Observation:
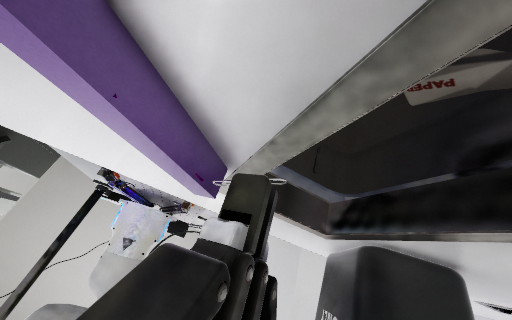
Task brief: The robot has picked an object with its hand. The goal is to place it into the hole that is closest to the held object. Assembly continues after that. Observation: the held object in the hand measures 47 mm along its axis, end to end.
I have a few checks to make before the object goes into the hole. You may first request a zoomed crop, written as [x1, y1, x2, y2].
[160, 140, 260, 240]
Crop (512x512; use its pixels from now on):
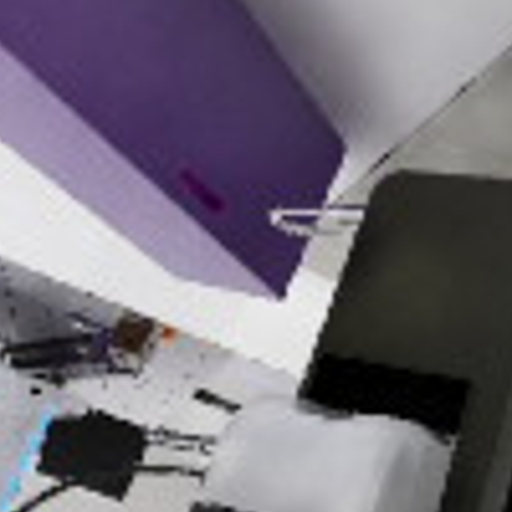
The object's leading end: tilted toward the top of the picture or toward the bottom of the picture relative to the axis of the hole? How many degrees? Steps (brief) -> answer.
Leading end at (273,222)
10 mm back along its center line: (345,221)
If it were straight, that would be at (344,236)
The difference has a component of 14.8 px toward the top of the picture
At about 8.47 px/mm, that's 14.8 / 8.47 = 1.7 mm
Its rear end leans asin(1.7 / 10) = 10° that way, so its leading end points toward the bottom of the picture
Final answer: Down, 10°
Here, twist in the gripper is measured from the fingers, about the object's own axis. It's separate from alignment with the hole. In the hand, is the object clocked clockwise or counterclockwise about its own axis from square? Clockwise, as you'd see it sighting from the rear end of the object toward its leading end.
Counterclockwise
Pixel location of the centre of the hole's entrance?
(202,192)
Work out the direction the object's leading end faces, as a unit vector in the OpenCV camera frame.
[-0.93, 0.06, 0.35]
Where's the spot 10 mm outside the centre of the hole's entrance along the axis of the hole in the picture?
(268,204)
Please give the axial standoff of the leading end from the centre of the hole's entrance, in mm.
11.2 mm
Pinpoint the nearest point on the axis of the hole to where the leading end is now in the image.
(276,206)
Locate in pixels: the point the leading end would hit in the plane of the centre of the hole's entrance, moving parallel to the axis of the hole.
(199,208)
